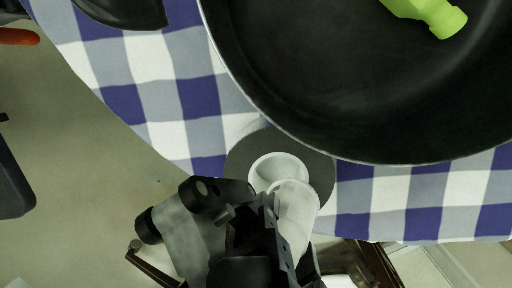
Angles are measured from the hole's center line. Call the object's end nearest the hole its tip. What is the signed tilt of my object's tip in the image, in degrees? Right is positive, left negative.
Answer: 14°
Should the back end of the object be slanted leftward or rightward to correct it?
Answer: It should be slanted rightward.
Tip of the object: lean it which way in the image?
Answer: Left
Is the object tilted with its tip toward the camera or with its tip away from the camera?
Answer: It's tilted 6° with its tip away from the camera.
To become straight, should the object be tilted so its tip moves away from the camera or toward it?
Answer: It should be tilted so its tip moves toward the camera.
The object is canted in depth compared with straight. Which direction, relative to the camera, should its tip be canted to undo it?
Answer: Toward the camera
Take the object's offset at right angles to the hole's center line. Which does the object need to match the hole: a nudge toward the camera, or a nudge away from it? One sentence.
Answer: It needs a nudge toward the camera.
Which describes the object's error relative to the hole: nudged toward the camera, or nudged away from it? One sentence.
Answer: It's nudged away from the camera.
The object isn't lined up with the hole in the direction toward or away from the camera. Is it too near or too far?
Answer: Too far
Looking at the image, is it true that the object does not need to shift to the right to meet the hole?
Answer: Yes
